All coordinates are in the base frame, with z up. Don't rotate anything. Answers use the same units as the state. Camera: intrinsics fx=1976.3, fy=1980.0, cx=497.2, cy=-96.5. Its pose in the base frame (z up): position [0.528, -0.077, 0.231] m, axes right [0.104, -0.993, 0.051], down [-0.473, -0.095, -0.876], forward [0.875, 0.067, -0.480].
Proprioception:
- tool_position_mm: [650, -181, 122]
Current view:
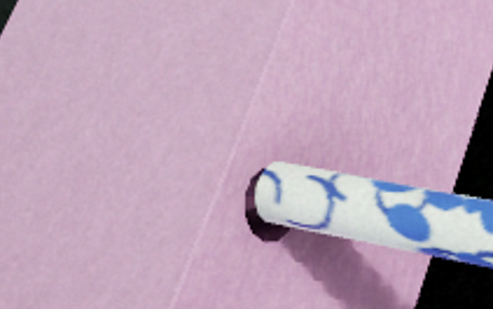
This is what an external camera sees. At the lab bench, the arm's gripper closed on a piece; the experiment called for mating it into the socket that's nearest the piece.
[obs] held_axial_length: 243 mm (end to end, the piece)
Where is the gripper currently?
[650, -181, 122]

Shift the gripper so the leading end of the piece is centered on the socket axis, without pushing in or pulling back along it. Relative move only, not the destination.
[0, -1, -2]

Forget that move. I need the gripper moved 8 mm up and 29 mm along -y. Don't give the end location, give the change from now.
[0, -29, 8]
